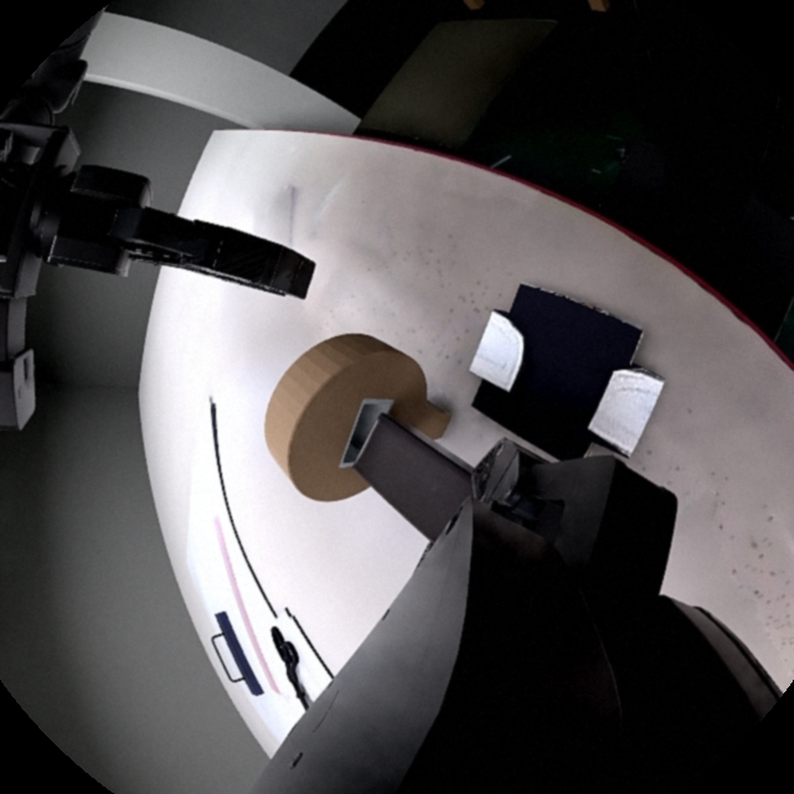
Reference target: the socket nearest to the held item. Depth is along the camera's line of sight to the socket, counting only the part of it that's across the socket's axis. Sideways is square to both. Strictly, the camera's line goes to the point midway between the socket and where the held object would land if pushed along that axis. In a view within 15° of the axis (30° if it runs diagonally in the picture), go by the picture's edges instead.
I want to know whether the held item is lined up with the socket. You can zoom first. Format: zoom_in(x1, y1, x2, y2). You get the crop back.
zoom_in(310, 380, 530, 600)
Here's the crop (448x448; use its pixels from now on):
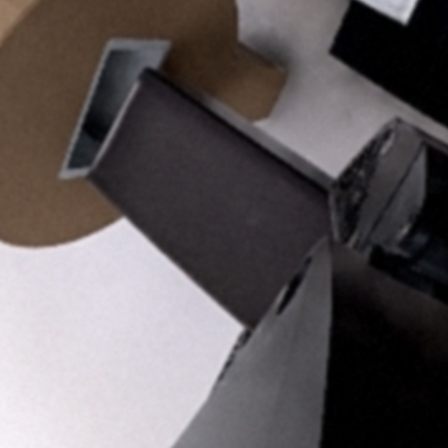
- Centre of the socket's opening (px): (114, 110)
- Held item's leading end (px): (136, 128)
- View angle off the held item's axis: 49°
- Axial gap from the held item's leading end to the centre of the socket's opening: 3.8 mm
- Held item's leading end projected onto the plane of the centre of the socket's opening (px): (129, 122)
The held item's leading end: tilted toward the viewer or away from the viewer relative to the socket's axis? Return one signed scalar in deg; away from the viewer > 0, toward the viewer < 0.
7
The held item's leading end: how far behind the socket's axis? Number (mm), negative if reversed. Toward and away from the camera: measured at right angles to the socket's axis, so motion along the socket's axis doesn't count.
10.1
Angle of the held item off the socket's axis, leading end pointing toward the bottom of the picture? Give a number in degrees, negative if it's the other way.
0
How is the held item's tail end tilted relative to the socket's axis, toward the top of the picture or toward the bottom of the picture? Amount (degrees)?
0°
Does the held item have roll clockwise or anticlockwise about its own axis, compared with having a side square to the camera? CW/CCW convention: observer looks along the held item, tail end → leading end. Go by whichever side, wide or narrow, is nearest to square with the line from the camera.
Anticlockwise
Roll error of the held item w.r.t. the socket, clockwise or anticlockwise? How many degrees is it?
13° clockwise
